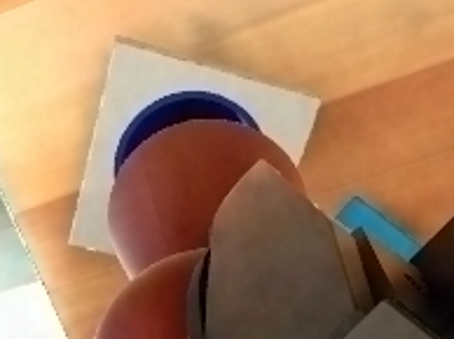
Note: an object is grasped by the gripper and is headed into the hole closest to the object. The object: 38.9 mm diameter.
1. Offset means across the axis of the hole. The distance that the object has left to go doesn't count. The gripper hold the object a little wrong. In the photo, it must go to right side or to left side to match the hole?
Right side
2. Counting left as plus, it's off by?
3.8 mm
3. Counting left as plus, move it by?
-3.8 mm
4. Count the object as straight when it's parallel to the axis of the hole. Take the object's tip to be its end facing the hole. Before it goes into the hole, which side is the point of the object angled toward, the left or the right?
It's angled toward the right.
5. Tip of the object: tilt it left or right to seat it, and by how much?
Left by 6°
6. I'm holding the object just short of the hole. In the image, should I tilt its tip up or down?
Down
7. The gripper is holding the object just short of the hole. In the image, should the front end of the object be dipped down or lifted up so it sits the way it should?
down
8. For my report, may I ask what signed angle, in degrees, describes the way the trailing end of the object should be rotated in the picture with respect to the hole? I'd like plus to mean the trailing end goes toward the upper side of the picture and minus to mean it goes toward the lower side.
+4°
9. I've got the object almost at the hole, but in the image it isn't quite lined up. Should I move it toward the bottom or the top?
bottom
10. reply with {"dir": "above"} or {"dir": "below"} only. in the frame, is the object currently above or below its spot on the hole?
{"dir": "above"}
